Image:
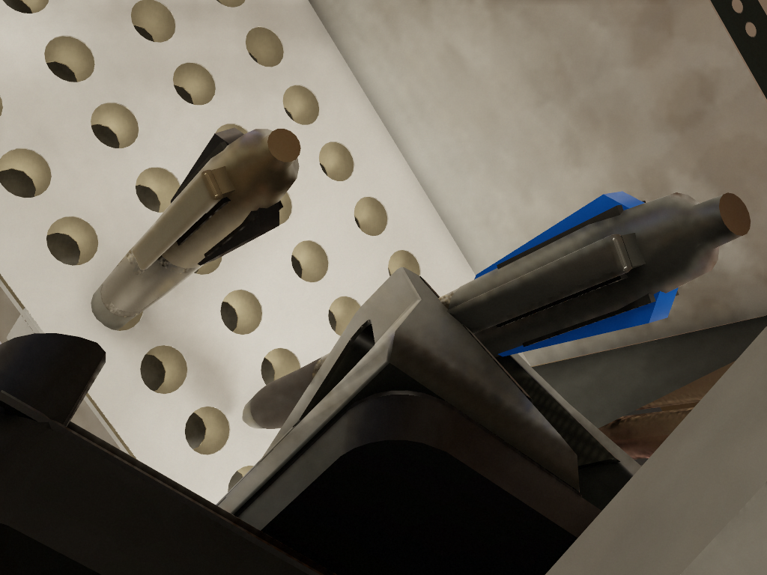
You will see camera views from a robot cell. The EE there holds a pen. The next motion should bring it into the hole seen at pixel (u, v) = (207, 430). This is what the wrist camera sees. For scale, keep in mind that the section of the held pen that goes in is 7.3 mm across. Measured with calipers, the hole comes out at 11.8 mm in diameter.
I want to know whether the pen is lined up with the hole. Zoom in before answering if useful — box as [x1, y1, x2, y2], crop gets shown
[150, 350, 310, 510]
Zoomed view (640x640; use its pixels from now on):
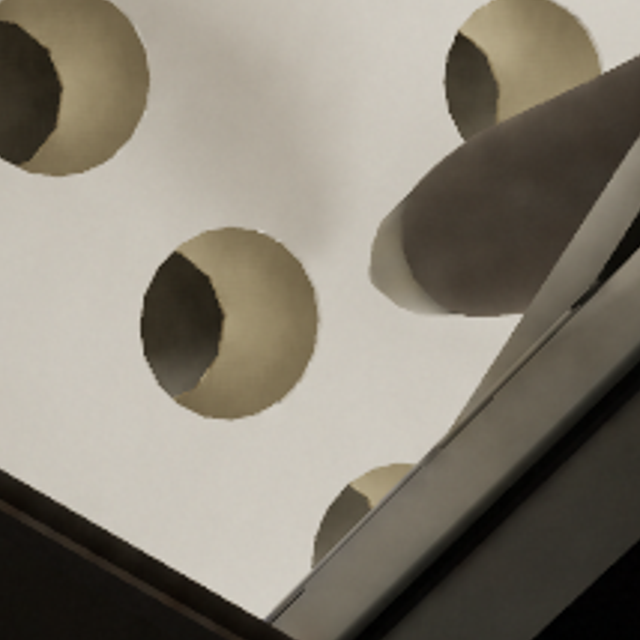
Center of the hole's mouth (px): (232, 323)
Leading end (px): (387, 273)
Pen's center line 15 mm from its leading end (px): (479, 234)
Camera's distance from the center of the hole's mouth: 21.6 cm
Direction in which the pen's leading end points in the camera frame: [-0.49, 0.28, 0.83]
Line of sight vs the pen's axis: 22°
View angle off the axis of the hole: 21°
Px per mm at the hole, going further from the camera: 15.3
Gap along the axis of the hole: 9 mm
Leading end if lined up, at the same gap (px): (286, 320)
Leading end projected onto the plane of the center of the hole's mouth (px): (330, 277)
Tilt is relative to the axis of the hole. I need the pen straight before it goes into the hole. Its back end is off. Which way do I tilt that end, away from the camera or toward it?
Away from the camera.
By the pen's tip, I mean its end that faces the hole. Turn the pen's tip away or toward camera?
toward
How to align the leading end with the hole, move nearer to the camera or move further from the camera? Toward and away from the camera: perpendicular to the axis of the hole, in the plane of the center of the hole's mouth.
Nearer
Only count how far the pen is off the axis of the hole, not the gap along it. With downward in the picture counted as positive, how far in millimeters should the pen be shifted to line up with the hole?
+3 mm
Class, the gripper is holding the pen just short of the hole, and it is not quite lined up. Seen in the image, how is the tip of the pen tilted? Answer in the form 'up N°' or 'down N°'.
down 7°
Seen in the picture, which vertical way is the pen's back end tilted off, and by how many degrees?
Up, 7°
